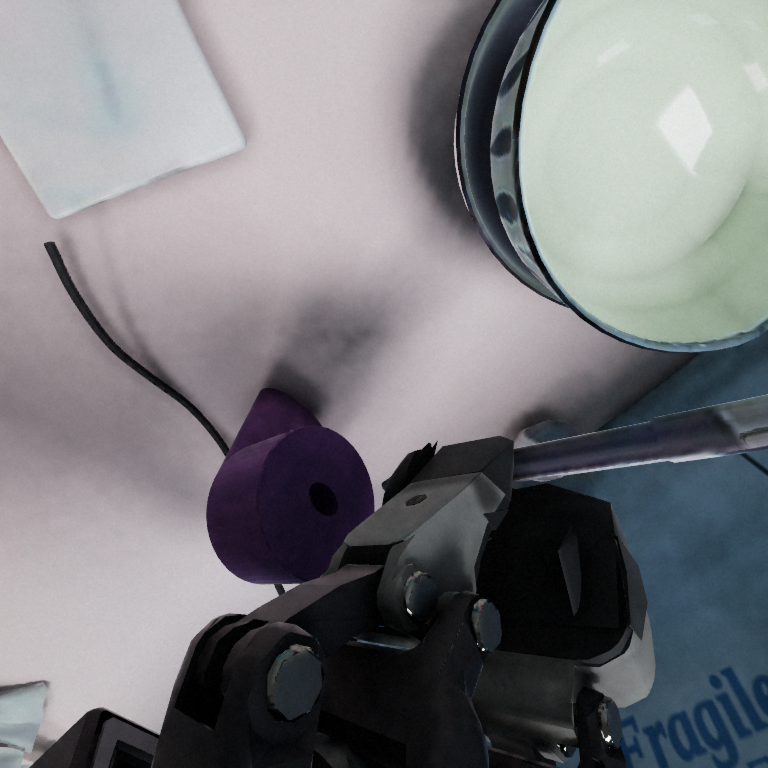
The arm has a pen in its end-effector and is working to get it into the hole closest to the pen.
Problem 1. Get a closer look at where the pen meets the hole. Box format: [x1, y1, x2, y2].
[260, 410, 410, 560]
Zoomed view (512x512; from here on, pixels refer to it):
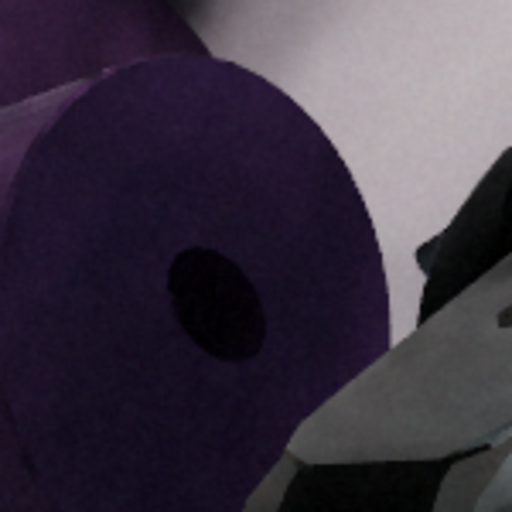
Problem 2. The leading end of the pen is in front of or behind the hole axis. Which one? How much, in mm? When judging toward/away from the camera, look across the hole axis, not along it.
Behind, 9.2 mm
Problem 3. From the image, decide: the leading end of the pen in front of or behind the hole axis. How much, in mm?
Behind, 9.2 mm
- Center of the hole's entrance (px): [218, 304]
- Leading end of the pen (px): [429, 264]
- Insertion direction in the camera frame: [-0.75, 0.29, 0.60]
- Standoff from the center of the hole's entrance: 22.0 mm
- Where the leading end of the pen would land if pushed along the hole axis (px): [280, 294]
